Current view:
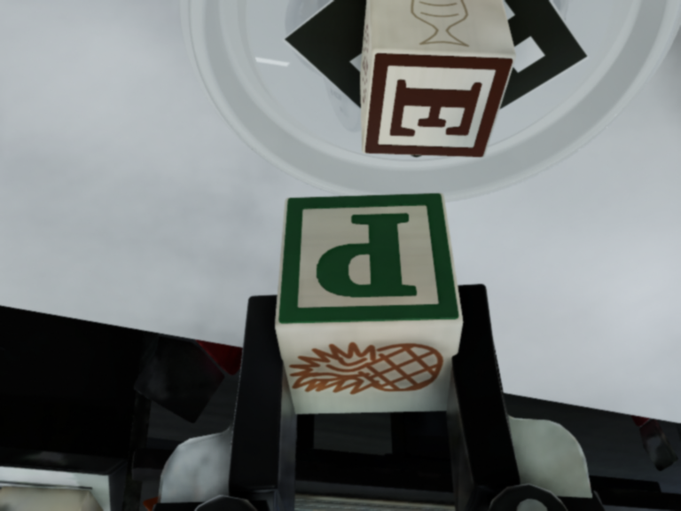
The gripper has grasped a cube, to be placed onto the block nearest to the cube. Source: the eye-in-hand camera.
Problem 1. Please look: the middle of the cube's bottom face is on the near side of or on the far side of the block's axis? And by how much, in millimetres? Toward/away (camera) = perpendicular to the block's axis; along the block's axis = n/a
6 mm to the far side
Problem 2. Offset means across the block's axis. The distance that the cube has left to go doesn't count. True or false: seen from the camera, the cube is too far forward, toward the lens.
False
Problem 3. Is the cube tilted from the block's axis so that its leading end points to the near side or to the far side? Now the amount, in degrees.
5.3° to the far side
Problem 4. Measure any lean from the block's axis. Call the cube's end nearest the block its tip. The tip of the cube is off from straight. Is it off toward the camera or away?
away
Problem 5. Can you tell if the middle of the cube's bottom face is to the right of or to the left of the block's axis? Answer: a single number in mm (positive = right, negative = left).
-16
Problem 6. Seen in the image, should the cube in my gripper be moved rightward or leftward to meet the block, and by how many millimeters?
Rightward, 16 mm
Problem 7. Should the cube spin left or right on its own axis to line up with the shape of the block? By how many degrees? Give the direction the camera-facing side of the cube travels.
5.1° right
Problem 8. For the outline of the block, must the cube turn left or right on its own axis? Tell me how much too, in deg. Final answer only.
5.1° right
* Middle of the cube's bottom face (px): [365, 246]
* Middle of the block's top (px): [433, 110]
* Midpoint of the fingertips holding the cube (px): [366, 316]
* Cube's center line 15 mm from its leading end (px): [367, 305]
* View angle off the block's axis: 42.2°
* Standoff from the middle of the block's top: 31 mm
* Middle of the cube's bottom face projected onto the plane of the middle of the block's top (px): [362, 136]
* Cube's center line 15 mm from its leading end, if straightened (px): [366, 310]
